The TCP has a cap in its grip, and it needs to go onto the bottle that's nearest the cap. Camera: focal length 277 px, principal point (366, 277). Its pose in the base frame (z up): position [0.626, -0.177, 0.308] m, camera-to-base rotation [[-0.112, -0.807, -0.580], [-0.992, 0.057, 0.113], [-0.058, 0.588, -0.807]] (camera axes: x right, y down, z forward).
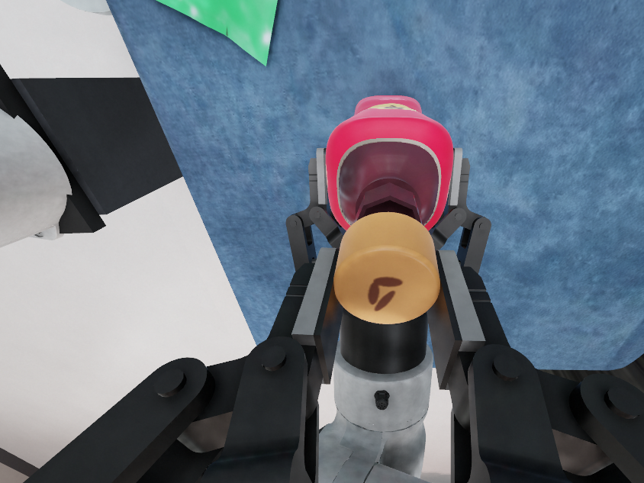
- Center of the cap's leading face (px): (386, 253)
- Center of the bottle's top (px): (388, 230)
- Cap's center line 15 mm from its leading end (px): (385, 285)
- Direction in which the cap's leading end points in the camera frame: [0.07, -0.67, 0.74]
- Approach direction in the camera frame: [0.06, -0.59, 0.81]
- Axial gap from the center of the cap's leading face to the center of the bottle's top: 12.7 mm
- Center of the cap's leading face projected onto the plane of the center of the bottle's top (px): (386, 235)
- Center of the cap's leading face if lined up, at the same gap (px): (388, 247)
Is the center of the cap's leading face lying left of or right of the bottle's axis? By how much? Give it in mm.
Left, 0.6 mm
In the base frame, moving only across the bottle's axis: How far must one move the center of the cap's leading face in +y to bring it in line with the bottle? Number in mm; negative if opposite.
-0.8
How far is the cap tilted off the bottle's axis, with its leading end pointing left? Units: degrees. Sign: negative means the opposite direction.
-1
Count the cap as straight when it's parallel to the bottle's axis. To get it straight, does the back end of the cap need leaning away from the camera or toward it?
Toward the camera
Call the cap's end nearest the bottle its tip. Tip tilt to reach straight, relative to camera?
6° away from the camera.
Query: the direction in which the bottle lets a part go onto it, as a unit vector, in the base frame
[0.00, 0.00, -1.00]
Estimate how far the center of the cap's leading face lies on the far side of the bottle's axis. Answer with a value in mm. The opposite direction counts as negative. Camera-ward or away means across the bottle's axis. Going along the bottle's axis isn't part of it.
2.1
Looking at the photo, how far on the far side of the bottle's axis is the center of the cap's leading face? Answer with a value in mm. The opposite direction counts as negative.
2.1
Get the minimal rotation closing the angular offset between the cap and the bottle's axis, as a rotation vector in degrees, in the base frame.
[1, 6, 0]
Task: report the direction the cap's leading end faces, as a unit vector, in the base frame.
[0.10, -0.02, -0.99]
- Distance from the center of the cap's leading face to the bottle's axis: 2.1 mm
